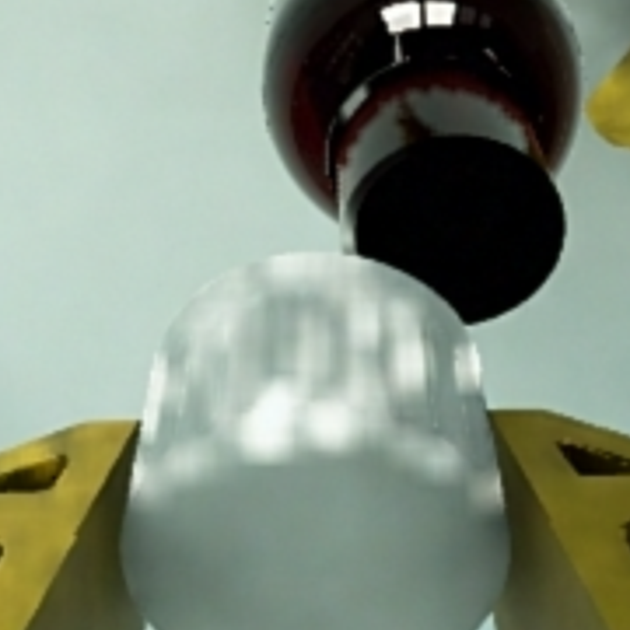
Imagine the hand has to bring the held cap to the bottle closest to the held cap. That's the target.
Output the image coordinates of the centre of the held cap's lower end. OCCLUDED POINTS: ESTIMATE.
[316, 386]
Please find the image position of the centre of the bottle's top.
[452, 235]
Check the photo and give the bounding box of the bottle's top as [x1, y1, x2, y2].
[339, 134, 565, 327]
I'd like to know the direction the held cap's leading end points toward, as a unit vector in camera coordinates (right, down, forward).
[0.01, -0.42, 0.91]
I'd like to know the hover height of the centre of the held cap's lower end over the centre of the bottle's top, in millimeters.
25.4 mm
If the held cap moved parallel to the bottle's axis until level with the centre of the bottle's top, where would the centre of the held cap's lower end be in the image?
[317, 235]
